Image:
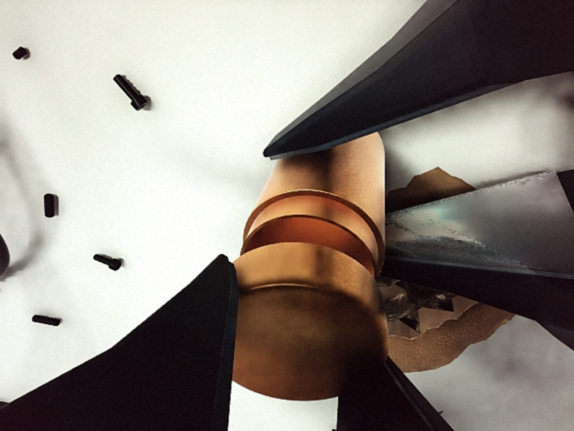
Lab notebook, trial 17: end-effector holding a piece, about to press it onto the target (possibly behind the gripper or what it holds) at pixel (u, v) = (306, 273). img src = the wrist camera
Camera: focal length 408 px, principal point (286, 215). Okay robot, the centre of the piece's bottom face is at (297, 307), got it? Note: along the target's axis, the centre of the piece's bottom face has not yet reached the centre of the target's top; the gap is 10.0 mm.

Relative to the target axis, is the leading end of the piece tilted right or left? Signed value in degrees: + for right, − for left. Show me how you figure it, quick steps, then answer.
Leading end at (297, 307)
10 mm back along its center line: (294, 349)
If it were straight, that would be at (287, 347)
The difference has a component of 6.9 px right
At about 5.62 px/mm, that's 6.9 / 5.62 = 1.2 mm
Its tail end leans asin(1.2 / 10) = 7° that way, so its leading end points left
Answer: -7
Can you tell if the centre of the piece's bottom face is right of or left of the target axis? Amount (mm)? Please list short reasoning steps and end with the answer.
Leading end at (297, 307), target at (306, 273)
Gap along the axis ≈ 10.0 mm
Pushed straight on, it lands at (305, 274)
Its miss has a component of 0.6 px left
Scale that way ≈ 4.59 px/mm
Offset = 0.6 / 4.59 = 0.1 mm
Answer: left, 0.1 mm
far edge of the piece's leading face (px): (285, 358)
